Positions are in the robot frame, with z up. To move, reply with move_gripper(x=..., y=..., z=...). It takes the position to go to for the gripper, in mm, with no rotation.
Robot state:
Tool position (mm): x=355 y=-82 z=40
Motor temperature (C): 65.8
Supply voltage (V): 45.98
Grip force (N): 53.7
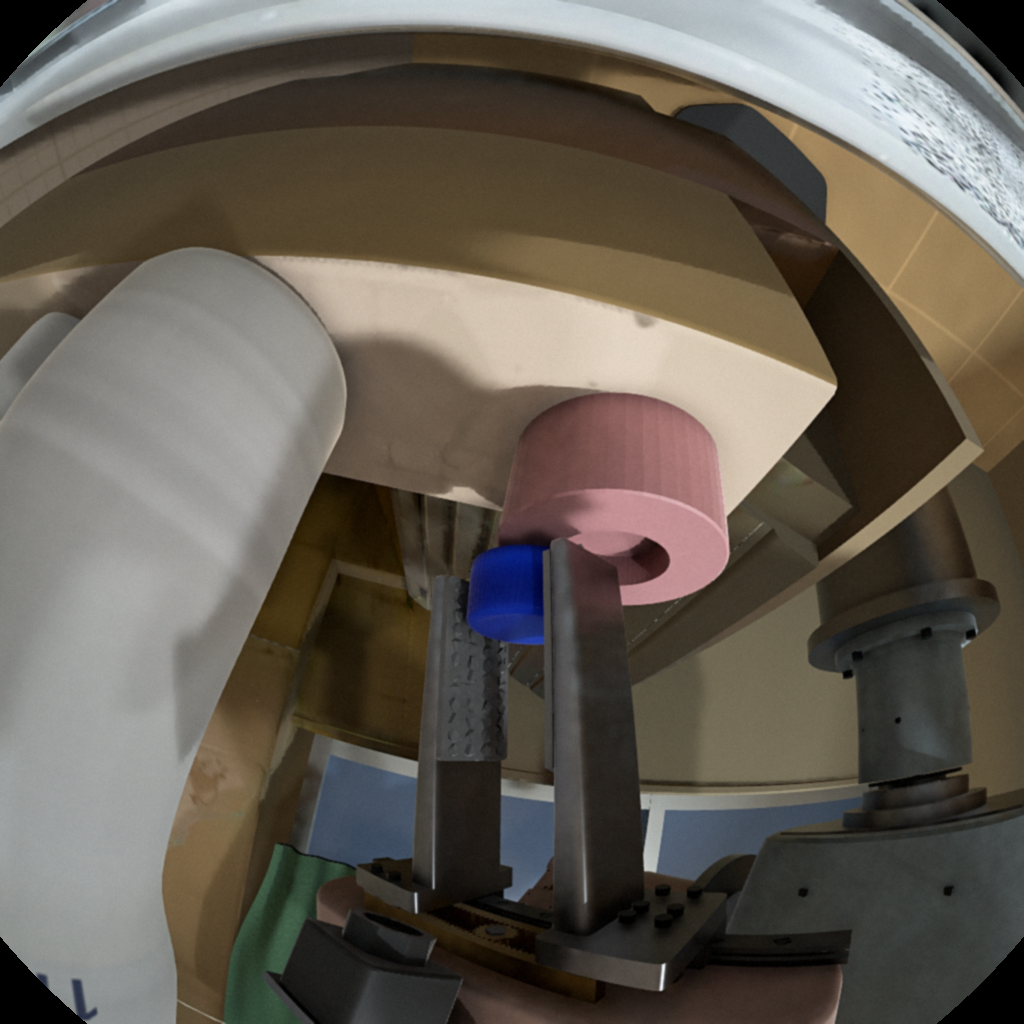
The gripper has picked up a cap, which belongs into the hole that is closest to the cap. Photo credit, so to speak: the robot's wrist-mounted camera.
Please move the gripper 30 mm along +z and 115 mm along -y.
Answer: move_gripper(x=355, y=-197, z=70)
